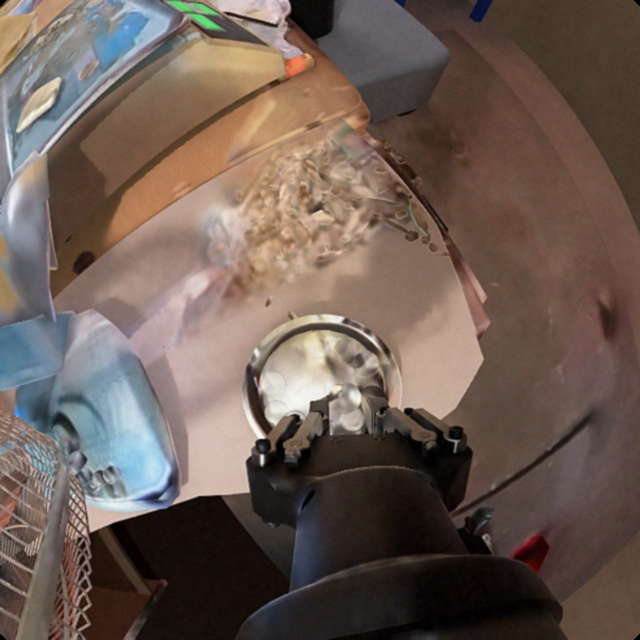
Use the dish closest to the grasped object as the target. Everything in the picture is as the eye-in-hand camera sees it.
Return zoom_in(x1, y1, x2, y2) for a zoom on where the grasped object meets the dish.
zoom_in(130, 150, 490, 510)
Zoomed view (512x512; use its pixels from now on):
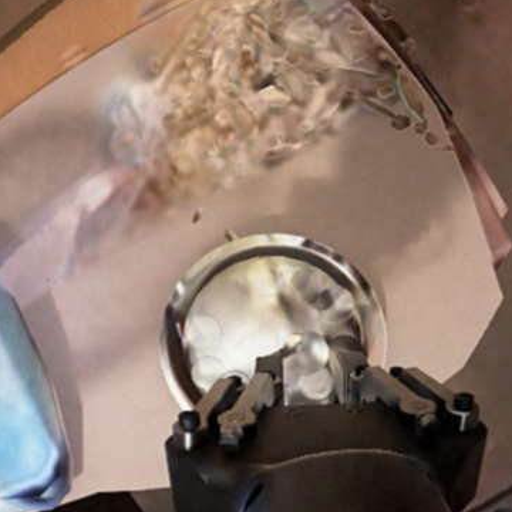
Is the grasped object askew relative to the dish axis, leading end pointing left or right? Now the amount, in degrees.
Hard to tell from this view: probably between 21.0° left and 14.0° right. A closer look or another angle would help.
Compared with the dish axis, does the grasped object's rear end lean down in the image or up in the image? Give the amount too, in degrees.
Unclear from this view: somewhere between 9.0° up and 26.0° down. A closer look or another angle would help.
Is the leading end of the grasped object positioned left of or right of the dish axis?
right
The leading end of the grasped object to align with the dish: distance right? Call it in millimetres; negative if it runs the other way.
-16.4
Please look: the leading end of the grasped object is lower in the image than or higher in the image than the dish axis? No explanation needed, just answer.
higher
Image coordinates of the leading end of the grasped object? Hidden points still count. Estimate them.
(305, 352)
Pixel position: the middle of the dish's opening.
(273, 349)
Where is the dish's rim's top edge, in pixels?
(273, 241)
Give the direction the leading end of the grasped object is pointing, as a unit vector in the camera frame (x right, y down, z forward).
[0.00, -0.06, 1.00]
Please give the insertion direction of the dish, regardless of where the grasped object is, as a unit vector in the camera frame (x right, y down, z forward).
[0.00, -0.01, 1.00]
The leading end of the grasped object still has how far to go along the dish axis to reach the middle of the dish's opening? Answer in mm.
Can't tell exactly from nearly end-on: probably 41 to 70 mm. A look from the side would help.
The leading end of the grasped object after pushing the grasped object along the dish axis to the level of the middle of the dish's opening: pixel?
(299, 332)
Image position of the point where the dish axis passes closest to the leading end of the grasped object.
(274, 373)
